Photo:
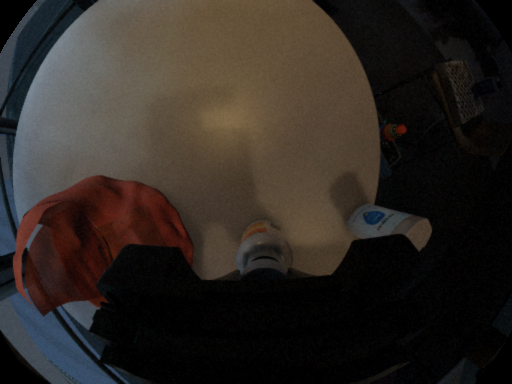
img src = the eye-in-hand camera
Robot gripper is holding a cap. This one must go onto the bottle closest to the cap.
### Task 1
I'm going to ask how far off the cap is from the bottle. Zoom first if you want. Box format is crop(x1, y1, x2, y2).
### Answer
crop(220, 220, 320, 320)
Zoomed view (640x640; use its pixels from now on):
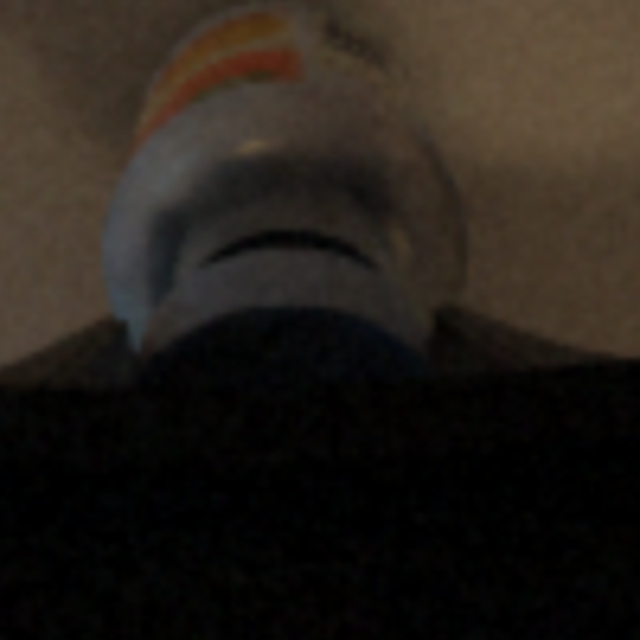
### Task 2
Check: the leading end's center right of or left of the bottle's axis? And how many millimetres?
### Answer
Left, 0.4 mm
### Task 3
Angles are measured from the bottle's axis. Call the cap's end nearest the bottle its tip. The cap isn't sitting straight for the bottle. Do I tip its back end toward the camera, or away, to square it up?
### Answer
Toward
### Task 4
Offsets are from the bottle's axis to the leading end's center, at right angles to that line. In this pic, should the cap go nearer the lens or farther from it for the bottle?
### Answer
Nearer
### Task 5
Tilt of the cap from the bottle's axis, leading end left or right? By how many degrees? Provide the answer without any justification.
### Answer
Right, 0.3°
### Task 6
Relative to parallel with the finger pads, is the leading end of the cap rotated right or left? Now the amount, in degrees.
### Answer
Unclear from this view: somewhere between 17.0° left and 46.0° right. I'd look again from closer, or from another side.
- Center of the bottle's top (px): (287, 334)
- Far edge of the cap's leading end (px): (288, 478)
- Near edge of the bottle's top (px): (284, 228)
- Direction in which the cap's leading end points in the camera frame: [0.03, -0.19, 0.98]
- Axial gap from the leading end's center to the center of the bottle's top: 5.8 mm
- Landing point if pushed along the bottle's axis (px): (285, 350)
